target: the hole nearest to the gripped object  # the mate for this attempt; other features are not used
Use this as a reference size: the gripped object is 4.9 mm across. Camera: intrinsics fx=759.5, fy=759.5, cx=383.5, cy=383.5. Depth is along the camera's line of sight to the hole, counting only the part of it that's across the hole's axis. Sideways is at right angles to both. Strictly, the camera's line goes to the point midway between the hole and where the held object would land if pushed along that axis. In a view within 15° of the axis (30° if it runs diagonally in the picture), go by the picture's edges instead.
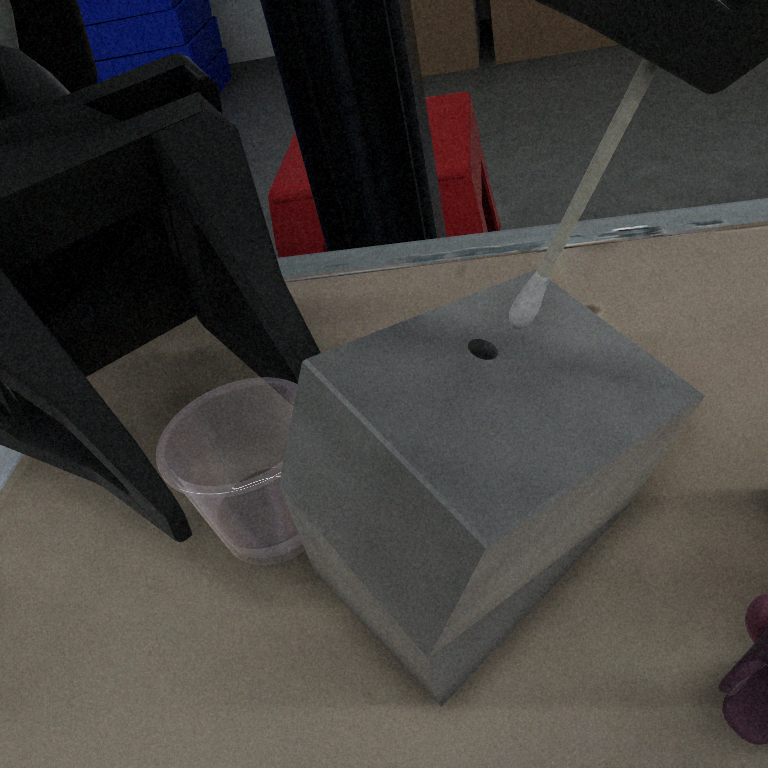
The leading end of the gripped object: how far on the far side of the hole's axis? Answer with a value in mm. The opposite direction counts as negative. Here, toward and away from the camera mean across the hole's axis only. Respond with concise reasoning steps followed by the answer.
Leading end at [515, 327], hole at [482, 349]
Gap along the axis ≈ 6.0 mm
Pushed straight in, it lands at [505, 350]
Its miss has a component of 7.3 px away from the camera
Scale that way ≈ 3.03 px/mm
Offset = 7.3 / 3.03 = 2.4 mm
Answer: +2.4
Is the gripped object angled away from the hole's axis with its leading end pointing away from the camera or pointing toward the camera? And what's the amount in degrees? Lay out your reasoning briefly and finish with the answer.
If it were straight, the gripped object would be seen about 55° from end-on
It's seen about 51° from end-on
Its tail end leans 55 - 51 = 4° toward the camera, so its leading end points away from the camera
Answer: Away, 4 degrees
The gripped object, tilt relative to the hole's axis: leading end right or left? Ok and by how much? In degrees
Left, 3 degrees
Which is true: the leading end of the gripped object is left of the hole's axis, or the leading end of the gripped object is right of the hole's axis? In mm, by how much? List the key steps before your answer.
Leading end at [515, 327], hole at [482, 349]
Gap along the axis ≈ 6.0 mm
Pushed straight in, it lands at [505, 350]
Its miss has a component of 21.5 px right
Scale that way ≈ 5.08 px/mm
Offset = 21.5 / 5.08 = 4.2 mm
Answer: Right, 4.2 mm
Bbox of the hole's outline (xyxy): [467, 338, 497, 359]
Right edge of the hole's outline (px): [497, 355]
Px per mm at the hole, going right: 5.1
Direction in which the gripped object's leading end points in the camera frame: [-0.23, 0.64, 0.73]
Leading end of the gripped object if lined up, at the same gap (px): [492, 325]
